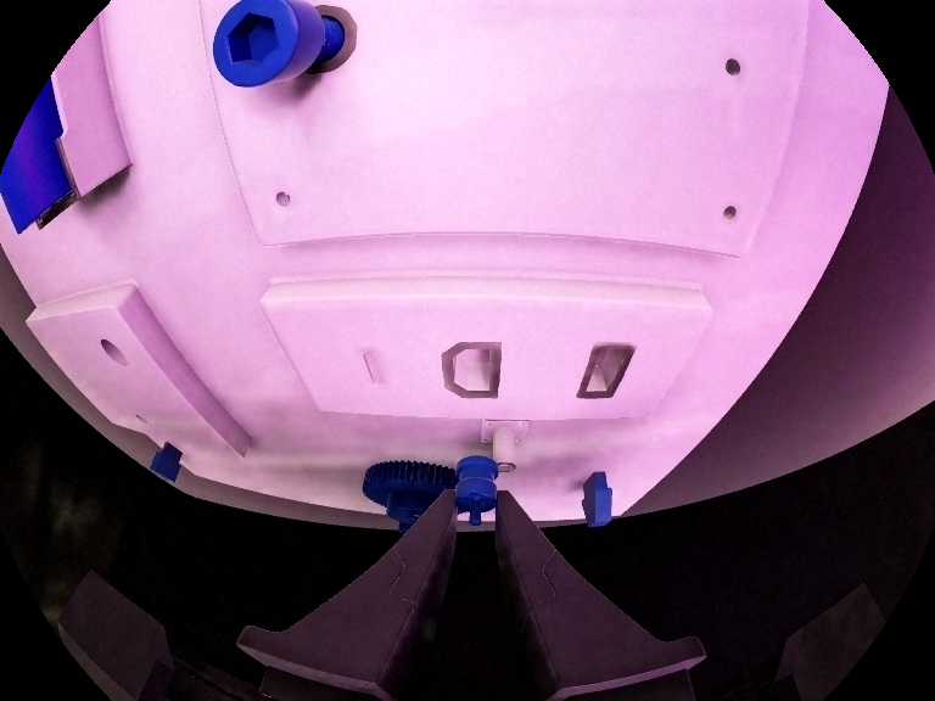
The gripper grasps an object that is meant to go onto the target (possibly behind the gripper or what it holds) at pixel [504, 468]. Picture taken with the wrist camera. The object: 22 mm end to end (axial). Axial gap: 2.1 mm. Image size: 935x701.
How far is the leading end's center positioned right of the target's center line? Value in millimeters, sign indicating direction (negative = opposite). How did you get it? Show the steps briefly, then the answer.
Leading end at (477, 466), target at (504, 468)
Gap along the axis ≈ 2.1 mm
Pushed straight on, it lands at (477, 461)
Its miss has a component of 26.9 px left
Scale that way ≈ 2.83 px/mm
Offset = 26.9 / 2.83 = 9.5 mm
Answer: -9.5
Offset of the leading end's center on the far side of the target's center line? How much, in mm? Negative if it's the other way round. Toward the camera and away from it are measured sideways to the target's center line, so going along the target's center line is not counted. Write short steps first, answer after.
Leading end at (477, 466), target at (504, 468)
Gap along the axis ≈ 2.1 mm
Pushed straight on, it lands at (477, 461)
Its miss has a component of 6.9 px toward the camera
Scale that way ≈ 1.14 px/mm
Offset = 6.9 / 1.14 = 6.1 mm
Answer: -6.1
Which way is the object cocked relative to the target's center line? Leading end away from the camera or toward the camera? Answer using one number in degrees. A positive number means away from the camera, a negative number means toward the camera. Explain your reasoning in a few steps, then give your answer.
If it were straight, the object would be seen about 66° from end-on
It's seen about 54° from end-on
Its back end leans 66 - 54 = 12° toward the camera, so its leading end points away from the camera
Answer: 12
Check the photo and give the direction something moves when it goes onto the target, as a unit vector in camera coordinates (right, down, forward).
[0.05, -0.73, 0.68]
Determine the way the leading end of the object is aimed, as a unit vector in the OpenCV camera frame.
[0.05, -0.57, 0.82]
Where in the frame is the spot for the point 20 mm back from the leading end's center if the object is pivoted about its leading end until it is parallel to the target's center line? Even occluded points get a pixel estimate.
(475, 522)
